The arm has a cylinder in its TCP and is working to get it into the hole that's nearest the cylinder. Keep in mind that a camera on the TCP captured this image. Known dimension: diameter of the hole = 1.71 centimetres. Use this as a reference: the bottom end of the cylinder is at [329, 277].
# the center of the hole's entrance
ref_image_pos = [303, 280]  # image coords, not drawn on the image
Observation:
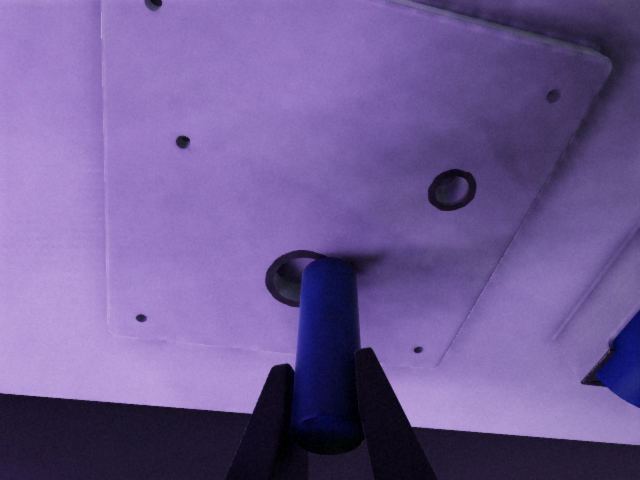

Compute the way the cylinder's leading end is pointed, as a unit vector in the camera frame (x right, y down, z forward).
[0.03, -0.61, 0.79]
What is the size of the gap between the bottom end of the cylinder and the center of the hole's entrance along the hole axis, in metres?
0.0019
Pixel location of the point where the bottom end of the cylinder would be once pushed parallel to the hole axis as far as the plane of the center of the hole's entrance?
[328, 272]
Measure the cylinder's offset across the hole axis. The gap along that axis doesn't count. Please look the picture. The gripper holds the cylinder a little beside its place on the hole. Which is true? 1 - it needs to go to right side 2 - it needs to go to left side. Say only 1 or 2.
2
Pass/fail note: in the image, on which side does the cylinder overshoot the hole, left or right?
Right
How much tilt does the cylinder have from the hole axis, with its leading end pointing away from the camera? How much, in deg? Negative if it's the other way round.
0
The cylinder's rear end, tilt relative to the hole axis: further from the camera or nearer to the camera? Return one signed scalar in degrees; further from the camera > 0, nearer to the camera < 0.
0
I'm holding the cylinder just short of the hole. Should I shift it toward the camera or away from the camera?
I should shift it away from the camera.
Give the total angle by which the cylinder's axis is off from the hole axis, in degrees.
5
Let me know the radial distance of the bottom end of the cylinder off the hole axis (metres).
0.0080
